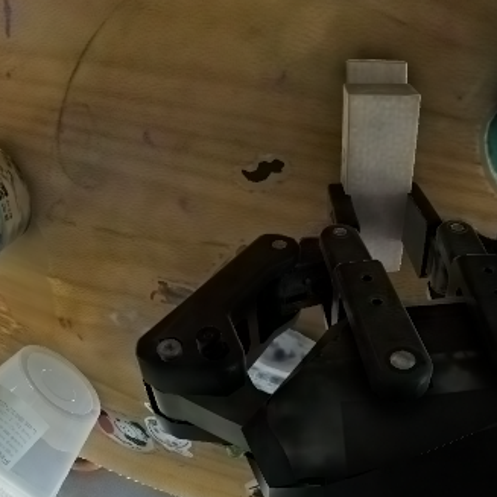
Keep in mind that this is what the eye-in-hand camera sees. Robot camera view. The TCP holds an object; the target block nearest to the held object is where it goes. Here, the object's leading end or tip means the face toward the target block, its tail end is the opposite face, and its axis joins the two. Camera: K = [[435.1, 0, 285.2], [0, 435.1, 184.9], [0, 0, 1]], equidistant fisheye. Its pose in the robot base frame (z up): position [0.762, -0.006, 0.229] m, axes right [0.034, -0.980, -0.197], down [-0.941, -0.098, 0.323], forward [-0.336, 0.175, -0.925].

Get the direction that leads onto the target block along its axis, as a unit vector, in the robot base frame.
[0.00, 0.00, -1.00]
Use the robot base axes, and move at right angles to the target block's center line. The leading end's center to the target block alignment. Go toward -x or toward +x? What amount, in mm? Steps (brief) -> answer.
Move to the right ≈ 0.9 mm, along [0.07, -1.00, 0.00]
Move away from the viewer ≈ -6.3 mm, along [-1.00, -0.07, 0.00]
x: 0.9 × 0.07 + -6.3 × -1.0 = 6.4 mm
Final answer: 6.4 mm +x
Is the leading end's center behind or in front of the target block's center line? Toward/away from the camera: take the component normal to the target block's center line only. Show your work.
Leading end at (371, 175), target block at (374, 152)
Gap along the axis ≈ 12.9 mm
Pushed straight on, it lands at (372, 166)
Its miss has a component of 14.5 px away from the viewer
Scale that way ≈ 2.29 px/mm
Offset = 14.5 / 2.29 = 6.3 mm
Final answer: behind
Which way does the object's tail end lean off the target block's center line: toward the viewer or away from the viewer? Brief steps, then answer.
Leading end at (371, 175)
10 mm back along its center line: (376, 188)
If it were straight, that would be at (371, 183)
The difference has a component of 4.3 px away from the viewer
At about 2.53 px/mm, that's 4.3 / 2.53 = 1.7 mm
Its tail end leans asin(1.7 / 10) = 10° that way, so its leading end points toward the viewer
Final answer: away
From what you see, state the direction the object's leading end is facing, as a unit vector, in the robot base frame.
[0.16, 0.21, -0.97]
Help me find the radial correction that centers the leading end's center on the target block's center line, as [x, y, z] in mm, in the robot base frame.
[6.4, -0.5, 0.0]
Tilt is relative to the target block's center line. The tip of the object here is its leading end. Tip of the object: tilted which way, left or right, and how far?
11° to the left
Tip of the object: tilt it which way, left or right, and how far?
11° to the right
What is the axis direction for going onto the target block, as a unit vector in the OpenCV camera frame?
[0.20, -0.32, 0.93]
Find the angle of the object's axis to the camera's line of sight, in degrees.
30
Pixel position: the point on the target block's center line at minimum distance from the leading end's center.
(374, 160)
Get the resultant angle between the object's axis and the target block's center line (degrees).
15
